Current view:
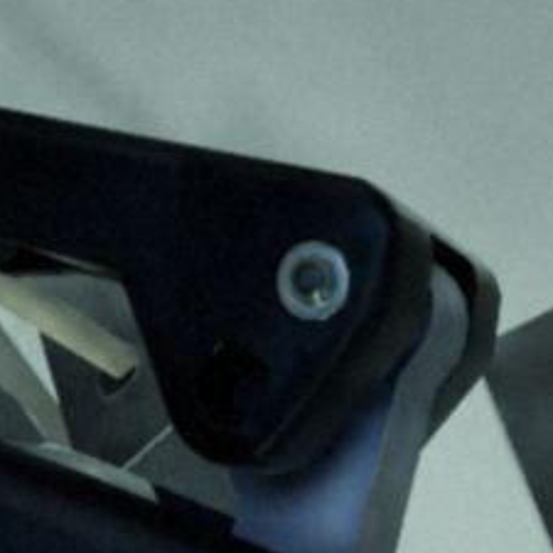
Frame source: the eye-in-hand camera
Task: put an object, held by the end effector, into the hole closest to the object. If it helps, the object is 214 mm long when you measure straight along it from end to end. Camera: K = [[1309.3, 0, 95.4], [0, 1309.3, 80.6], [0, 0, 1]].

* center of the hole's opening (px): [117, 372]
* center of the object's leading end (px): [123, 362]
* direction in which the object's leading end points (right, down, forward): [0.66, 0.54, 0.52]
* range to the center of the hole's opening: 22.9 cm
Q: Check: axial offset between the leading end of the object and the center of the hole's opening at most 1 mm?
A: no
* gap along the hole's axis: 4 mm
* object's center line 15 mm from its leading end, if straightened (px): [59, 326]
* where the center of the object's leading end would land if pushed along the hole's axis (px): [138, 371]
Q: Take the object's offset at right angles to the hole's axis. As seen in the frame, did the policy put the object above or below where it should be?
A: Above
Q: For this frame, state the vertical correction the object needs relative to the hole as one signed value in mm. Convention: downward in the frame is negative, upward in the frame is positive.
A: -2 mm
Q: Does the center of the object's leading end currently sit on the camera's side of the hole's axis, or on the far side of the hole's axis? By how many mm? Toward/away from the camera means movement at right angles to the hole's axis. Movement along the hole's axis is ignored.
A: 5 mm to the camera's side
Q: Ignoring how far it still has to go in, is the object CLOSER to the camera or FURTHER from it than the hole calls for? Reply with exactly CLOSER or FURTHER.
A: CLOSER
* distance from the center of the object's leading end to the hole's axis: 5 mm
